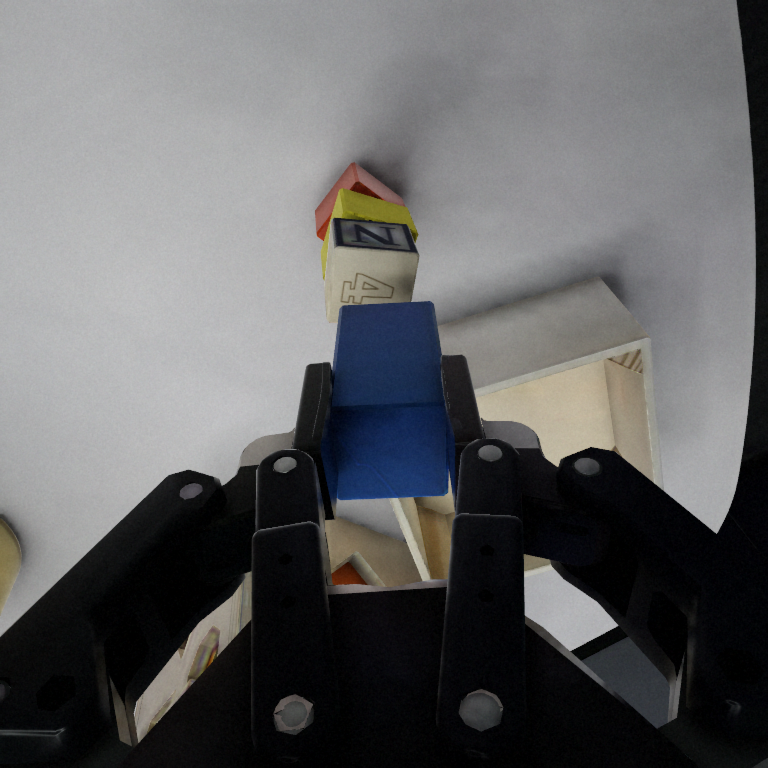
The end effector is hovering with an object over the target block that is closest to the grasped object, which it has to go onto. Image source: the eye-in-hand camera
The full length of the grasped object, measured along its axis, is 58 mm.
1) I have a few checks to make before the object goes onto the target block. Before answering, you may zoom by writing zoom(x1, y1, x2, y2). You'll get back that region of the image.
zoom(230, 170, 570, 510)
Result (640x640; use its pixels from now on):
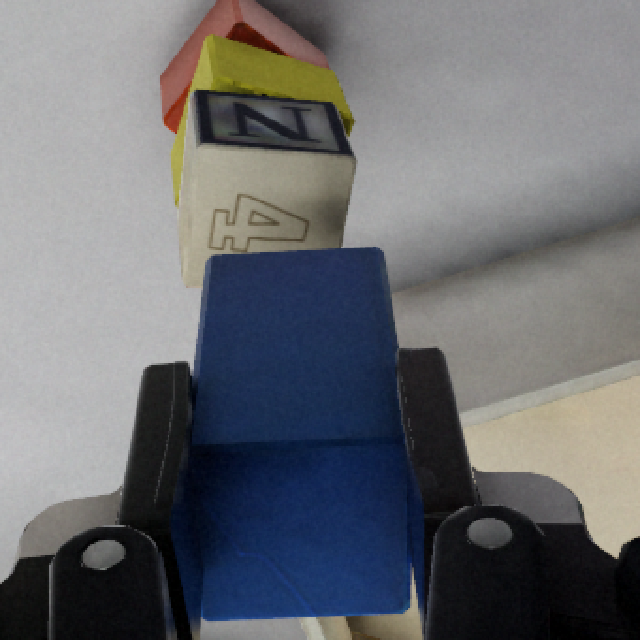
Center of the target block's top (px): (268, 224)
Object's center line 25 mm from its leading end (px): (299, 404)
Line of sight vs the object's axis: 28°
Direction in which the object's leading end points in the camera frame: [0.00, -0.52, 0.85]
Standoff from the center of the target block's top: 3.1 cm
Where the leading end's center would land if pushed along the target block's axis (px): (279, 245)

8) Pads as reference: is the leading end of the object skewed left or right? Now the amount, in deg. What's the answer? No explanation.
0°

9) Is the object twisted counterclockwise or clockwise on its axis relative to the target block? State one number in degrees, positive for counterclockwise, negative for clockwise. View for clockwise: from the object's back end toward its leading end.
11

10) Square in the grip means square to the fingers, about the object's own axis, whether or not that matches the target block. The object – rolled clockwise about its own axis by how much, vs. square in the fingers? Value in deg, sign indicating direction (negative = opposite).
1

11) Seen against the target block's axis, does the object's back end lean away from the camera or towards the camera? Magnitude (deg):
3° towards

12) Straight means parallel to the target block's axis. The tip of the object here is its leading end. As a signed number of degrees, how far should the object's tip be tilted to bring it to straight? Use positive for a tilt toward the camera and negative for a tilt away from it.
+3°

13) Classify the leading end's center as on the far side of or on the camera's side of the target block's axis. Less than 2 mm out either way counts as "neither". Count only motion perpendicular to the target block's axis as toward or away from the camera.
Far side

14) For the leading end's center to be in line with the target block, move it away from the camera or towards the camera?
Towards

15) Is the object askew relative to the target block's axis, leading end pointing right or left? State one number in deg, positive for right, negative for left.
5

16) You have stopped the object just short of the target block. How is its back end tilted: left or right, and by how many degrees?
Left, 5°
